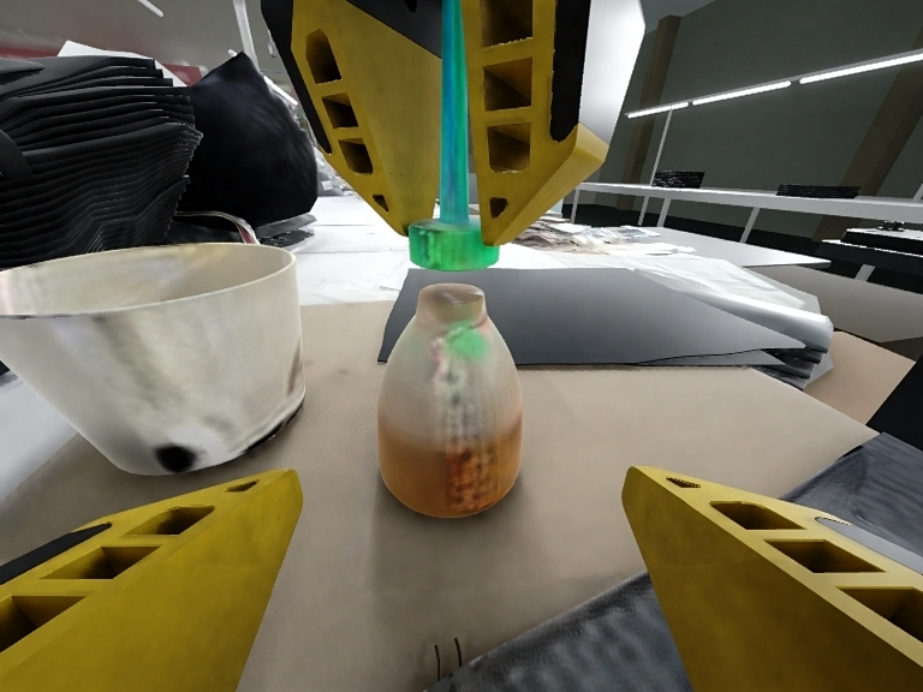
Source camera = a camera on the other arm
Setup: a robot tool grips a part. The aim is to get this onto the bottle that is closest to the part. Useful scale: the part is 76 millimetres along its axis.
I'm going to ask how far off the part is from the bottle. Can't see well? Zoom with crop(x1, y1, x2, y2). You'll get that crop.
crop(190, 0, 700, 510)
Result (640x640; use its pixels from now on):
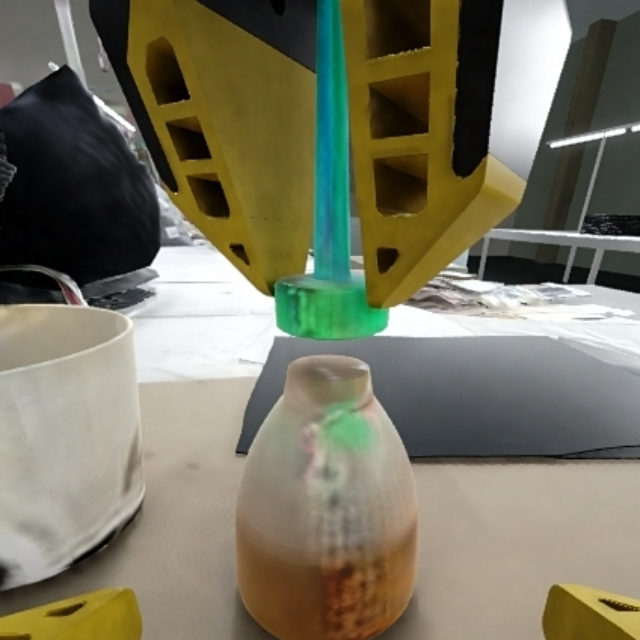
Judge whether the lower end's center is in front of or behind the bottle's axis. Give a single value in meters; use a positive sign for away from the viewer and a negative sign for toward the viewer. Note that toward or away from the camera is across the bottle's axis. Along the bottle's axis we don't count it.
0.001
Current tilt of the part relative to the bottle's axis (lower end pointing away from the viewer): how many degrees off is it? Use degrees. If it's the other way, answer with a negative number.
1
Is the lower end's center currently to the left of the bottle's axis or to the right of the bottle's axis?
Right
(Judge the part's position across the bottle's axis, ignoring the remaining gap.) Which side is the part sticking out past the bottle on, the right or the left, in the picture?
right
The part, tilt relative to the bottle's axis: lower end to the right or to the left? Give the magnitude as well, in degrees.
Right, 1°
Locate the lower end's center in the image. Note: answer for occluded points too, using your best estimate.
[332, 325]
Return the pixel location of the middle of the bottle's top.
[328, 366]
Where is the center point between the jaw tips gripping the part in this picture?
[330, 302]
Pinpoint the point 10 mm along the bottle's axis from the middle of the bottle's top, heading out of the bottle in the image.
[329, 333]
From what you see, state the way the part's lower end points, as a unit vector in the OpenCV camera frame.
[0.00, 0.87, 0.49]
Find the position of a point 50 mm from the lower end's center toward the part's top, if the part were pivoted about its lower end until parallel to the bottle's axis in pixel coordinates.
[335, 104]
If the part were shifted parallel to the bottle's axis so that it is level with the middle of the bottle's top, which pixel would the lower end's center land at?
[331, 365]
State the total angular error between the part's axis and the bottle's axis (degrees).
2°
